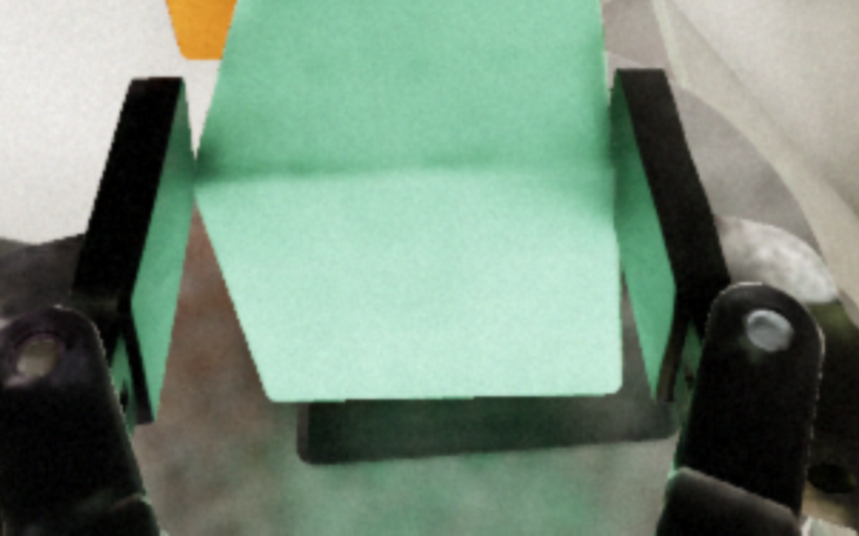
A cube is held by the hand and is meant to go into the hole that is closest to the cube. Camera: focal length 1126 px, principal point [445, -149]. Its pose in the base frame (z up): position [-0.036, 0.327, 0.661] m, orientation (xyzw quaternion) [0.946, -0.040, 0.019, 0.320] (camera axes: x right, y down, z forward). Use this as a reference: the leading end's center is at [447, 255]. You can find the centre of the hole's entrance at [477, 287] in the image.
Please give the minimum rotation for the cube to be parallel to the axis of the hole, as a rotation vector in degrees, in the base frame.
[0, 0, -4]
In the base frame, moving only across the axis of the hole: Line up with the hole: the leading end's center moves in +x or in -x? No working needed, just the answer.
+x
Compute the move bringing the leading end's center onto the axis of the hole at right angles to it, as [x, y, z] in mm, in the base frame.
[4.9, 0.0, 3.5]
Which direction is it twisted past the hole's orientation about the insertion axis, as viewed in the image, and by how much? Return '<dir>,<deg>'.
clockwise,5
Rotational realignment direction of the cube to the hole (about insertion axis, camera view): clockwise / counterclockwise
counterclockwise
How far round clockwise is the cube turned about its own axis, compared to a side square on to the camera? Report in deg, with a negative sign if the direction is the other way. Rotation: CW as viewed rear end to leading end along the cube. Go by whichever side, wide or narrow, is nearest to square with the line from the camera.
14
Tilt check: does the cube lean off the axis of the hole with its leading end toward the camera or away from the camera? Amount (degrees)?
Toward, 1°
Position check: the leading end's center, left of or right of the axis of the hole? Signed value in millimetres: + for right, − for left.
-4.8
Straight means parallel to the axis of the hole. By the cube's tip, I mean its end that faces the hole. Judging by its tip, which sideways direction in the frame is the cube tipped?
Right
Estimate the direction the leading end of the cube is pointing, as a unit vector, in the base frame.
[0.07, -1.00, 0.01]
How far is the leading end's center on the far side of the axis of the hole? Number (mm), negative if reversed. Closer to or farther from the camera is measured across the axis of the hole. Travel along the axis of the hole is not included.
3.6
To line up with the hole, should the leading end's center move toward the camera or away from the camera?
Toward
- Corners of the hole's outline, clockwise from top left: [311, 167], [624, 143], [686, 438], [292, 467]
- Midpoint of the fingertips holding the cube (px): [400, 98]
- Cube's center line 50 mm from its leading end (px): [404, 74]
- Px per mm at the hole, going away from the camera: 5.0
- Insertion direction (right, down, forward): [0.06, 0.79, 0.61]
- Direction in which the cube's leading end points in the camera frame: [0.14, 0.79, 0.60]
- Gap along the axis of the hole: 5.3 mm
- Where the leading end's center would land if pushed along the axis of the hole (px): [449, 272]
